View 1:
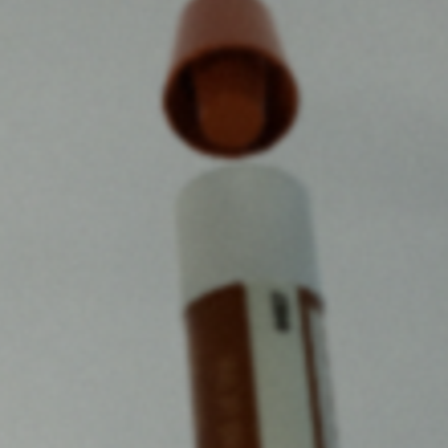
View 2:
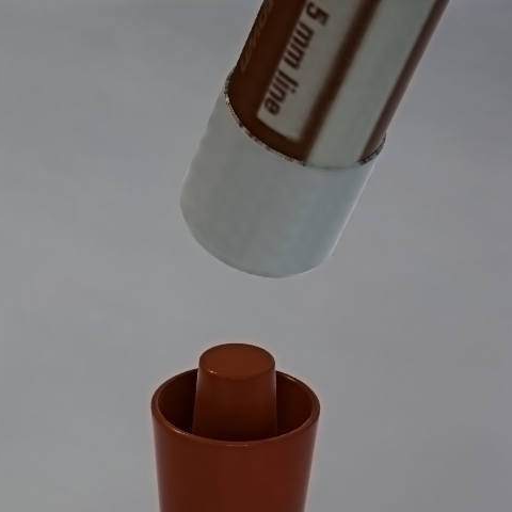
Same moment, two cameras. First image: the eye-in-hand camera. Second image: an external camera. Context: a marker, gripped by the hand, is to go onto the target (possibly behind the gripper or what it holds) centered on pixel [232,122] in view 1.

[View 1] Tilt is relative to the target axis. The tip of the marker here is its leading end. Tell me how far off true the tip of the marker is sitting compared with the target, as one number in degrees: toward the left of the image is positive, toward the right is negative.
2.6°
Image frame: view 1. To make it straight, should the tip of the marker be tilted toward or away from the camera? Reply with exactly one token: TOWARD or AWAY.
AWAY
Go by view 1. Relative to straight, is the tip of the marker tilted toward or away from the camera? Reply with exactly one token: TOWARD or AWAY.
TOWARD
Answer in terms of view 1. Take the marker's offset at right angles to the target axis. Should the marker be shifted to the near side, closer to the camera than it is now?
Yes
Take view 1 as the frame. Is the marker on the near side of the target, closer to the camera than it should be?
No
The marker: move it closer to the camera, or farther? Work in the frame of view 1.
Closer
